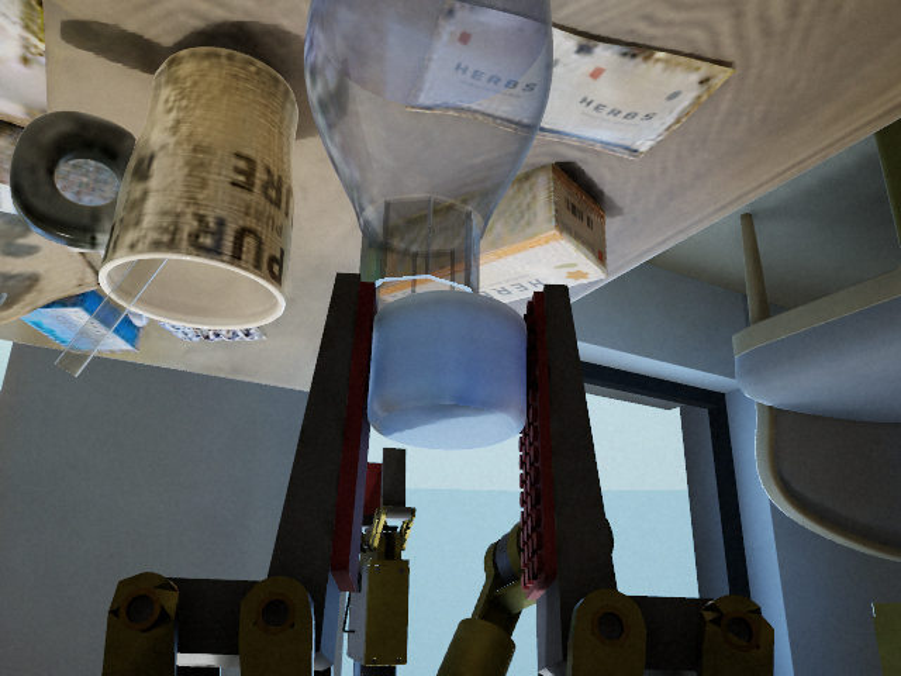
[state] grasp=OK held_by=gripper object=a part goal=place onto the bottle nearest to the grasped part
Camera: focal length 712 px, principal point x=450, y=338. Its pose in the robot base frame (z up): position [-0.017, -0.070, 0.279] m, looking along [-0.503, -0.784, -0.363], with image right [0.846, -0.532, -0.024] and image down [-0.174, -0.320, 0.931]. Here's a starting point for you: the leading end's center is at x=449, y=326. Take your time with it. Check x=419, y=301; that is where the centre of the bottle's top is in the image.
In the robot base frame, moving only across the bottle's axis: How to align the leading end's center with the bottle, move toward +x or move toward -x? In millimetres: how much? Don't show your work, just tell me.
-x, 8 mm
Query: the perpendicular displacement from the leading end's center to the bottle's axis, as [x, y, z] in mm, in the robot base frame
[-8.0, 0.1, 0.0]
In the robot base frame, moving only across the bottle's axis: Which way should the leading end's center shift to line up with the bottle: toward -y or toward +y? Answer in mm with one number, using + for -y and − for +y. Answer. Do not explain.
0
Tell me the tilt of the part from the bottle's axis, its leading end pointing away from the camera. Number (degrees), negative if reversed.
+5.5
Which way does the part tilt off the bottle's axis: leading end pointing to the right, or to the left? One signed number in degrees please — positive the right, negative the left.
+0.3
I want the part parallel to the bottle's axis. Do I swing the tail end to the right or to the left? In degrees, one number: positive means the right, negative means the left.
+0.3
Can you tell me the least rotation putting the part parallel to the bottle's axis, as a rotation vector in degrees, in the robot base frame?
[5, -3, 0]
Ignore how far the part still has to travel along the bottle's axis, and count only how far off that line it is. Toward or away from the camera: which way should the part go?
Away from the camera
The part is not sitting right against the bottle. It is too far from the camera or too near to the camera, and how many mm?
Too near to the camera, by 4 mm.
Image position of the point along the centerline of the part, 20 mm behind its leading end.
x=446, y=416
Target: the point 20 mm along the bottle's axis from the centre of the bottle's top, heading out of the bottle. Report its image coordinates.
x=415, y=389
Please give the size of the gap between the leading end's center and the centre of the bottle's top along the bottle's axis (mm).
7 mm
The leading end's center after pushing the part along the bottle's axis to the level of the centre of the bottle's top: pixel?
x=450, y=294
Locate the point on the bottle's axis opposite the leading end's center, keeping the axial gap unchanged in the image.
x=417, y=332
